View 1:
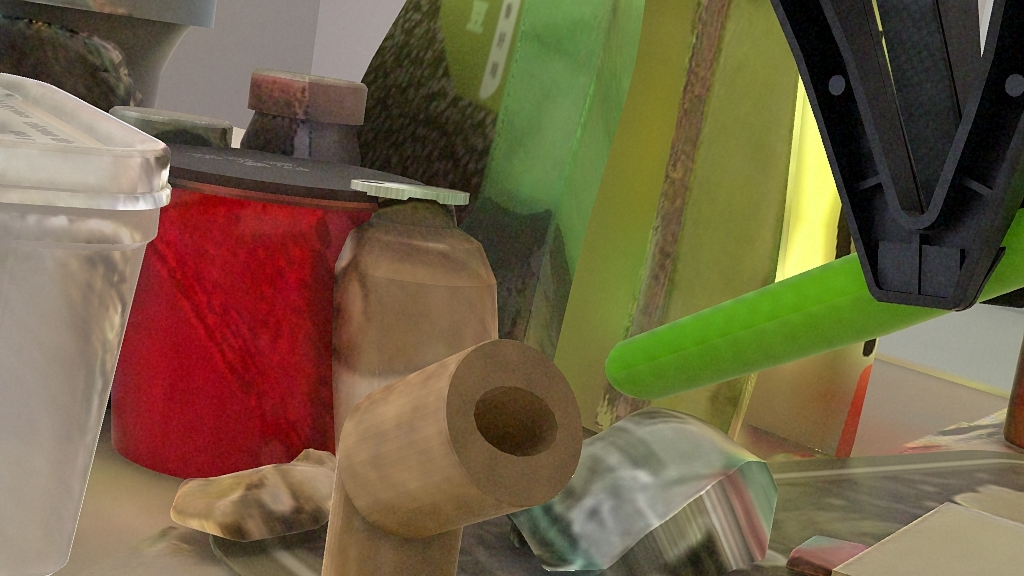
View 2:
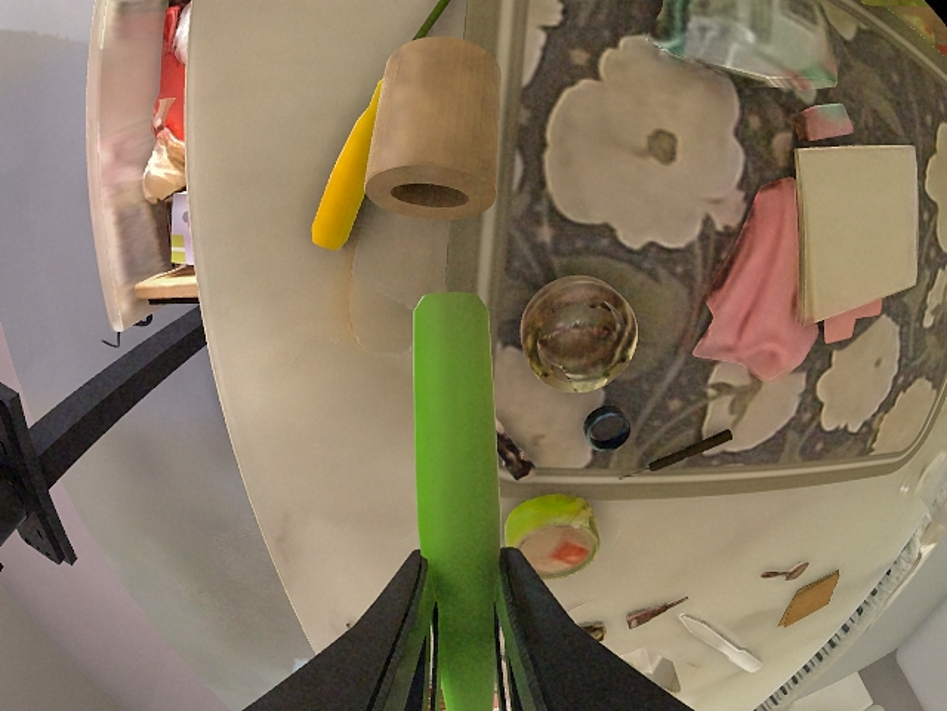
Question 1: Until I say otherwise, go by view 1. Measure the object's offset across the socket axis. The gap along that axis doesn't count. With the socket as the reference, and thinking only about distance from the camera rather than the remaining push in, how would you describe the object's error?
Further from the camera than the target
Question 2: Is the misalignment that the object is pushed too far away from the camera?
Yes
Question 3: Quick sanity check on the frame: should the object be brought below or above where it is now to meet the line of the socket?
Below
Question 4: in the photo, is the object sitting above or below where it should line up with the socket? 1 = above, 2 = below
1
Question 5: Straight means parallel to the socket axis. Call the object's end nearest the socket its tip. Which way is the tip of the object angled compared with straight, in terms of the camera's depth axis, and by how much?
Toward the camera, 5°
